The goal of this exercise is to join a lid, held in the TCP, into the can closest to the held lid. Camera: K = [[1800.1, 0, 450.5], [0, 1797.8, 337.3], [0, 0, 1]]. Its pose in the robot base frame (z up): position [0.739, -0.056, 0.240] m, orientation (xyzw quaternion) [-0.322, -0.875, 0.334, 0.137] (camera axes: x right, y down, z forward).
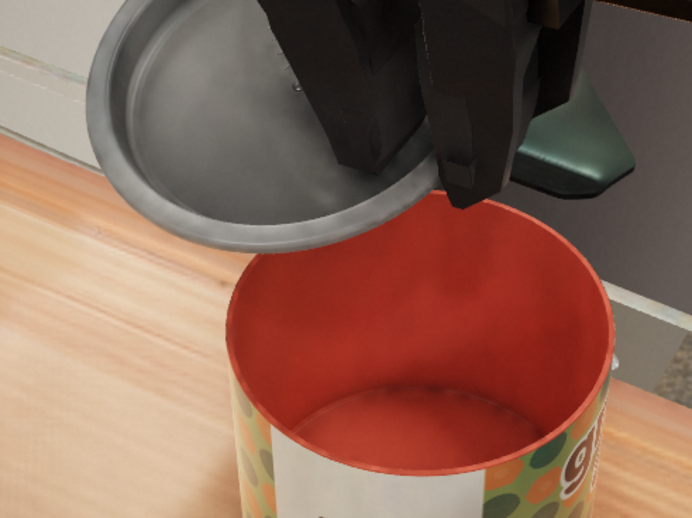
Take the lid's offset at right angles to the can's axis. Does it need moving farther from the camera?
No.
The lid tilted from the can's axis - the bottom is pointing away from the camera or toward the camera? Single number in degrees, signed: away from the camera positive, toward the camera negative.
13
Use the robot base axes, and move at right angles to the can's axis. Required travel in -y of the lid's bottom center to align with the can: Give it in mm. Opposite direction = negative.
-30.1
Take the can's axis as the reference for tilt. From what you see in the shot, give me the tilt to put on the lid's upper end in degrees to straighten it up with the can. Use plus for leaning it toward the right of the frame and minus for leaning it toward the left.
11°
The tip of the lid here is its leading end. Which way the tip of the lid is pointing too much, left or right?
It points too much to the right.
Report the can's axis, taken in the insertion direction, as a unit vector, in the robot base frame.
[0.00, 0.00, -1.00]
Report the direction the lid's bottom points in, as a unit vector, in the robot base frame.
[-0.28, -0.05, -0.96]
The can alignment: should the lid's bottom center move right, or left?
right
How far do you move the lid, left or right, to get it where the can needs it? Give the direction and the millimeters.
19.1 mm right
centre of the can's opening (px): [420, 321]
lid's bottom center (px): [298, 93]
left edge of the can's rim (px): [231, 325]
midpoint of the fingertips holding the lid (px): [450, 145]
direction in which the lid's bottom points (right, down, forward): [0.15, 0.49, 0.86]
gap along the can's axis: 29.0 mm
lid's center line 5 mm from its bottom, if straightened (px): [297, 69]
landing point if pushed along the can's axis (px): [304, 224]
